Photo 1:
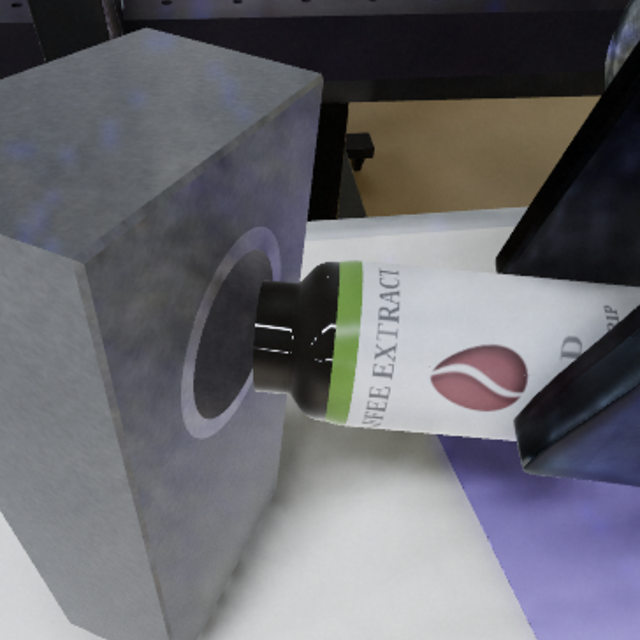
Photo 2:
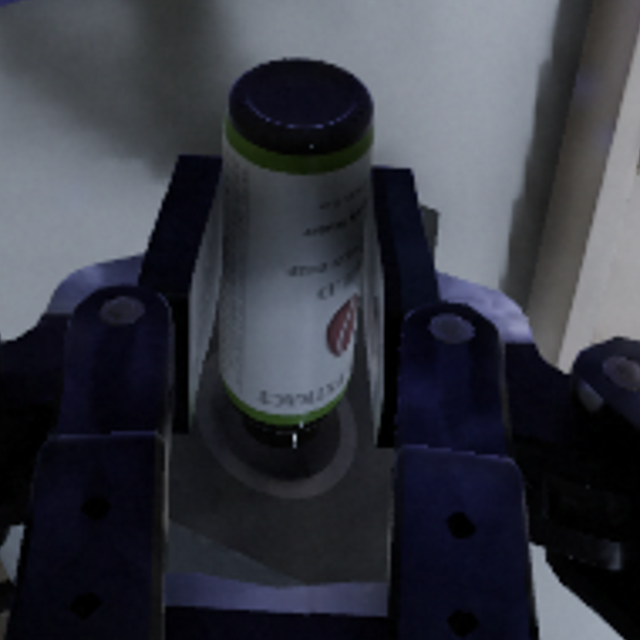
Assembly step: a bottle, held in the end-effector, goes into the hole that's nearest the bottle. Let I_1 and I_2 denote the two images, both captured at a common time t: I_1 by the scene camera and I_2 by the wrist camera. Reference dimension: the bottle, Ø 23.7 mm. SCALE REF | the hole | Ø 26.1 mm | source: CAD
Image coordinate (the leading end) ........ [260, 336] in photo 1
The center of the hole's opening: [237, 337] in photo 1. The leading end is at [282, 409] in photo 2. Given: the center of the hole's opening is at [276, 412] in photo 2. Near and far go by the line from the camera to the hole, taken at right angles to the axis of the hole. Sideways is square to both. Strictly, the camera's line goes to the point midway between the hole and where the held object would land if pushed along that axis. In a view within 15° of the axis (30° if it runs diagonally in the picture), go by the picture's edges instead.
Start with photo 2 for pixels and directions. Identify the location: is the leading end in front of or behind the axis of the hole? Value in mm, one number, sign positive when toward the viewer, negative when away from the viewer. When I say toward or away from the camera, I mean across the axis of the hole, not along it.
2
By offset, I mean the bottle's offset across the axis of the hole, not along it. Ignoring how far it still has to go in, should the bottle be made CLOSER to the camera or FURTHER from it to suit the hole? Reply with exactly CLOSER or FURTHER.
FURTHER
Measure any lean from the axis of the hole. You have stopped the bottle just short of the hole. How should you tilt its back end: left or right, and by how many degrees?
Right, 17°
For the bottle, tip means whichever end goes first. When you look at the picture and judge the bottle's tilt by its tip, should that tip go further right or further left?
The tip should go further left.
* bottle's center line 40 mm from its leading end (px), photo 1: [531, 361]
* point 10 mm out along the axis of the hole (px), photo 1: [298, 359]
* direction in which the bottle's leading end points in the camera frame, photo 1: [-1.00, -0.09, -0.02]
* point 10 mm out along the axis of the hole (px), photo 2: [294, 378]
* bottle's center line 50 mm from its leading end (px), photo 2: [295, 195]
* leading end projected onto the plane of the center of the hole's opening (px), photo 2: [275, 422]
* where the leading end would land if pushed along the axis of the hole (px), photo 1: [236, 328]
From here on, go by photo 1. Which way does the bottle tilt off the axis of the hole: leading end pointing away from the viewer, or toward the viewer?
toward
